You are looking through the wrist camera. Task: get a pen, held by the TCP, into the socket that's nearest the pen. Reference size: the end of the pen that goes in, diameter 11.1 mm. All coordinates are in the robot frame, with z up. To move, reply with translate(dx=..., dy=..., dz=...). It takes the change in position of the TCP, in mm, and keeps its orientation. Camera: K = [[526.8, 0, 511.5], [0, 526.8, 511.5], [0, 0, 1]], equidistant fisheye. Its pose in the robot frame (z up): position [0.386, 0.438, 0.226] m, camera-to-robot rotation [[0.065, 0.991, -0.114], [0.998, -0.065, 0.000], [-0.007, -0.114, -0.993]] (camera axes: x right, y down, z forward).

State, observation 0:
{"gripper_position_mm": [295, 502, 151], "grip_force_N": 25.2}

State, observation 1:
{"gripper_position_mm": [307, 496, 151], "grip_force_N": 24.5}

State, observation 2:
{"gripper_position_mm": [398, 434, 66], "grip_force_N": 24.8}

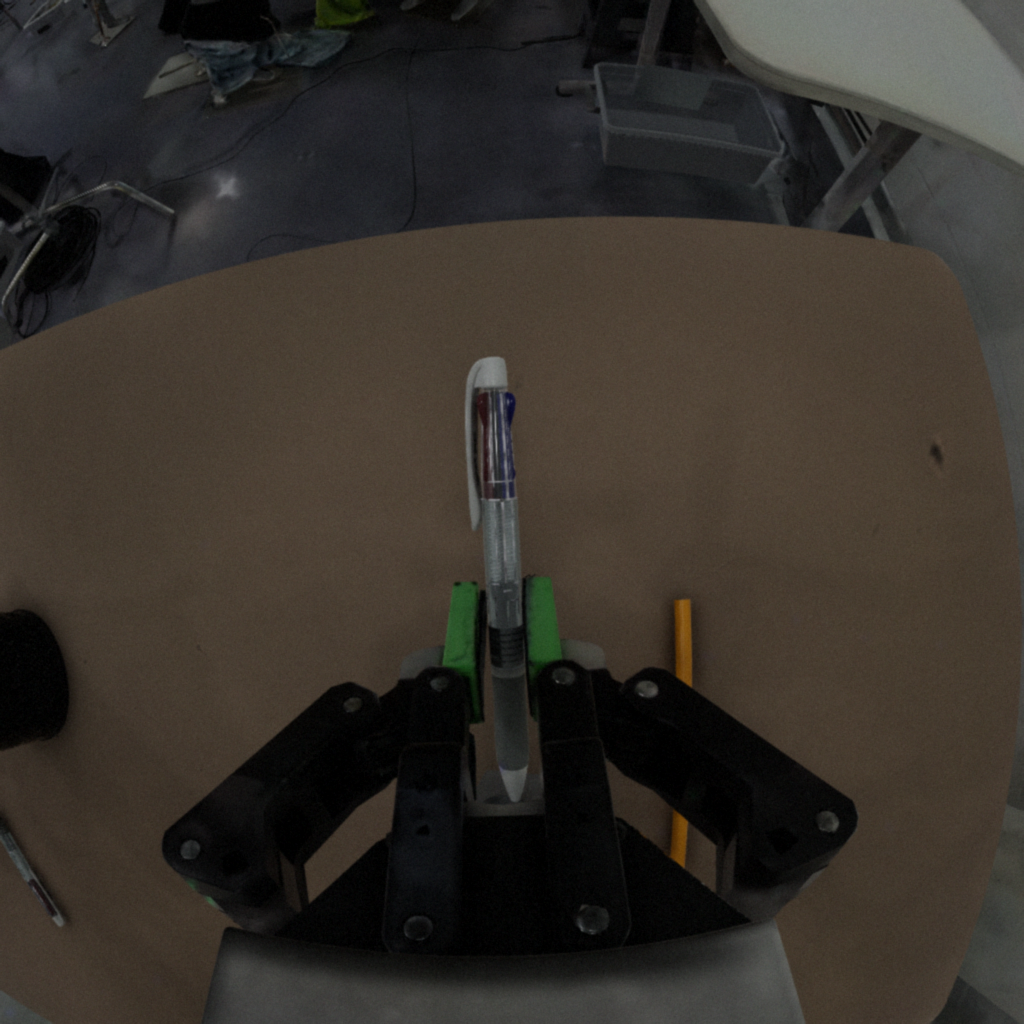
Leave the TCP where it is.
translate(dx=0, dy=0, dz=0)

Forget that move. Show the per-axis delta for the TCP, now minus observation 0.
[103, -68, -85]

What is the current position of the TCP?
[398, 434, 66]
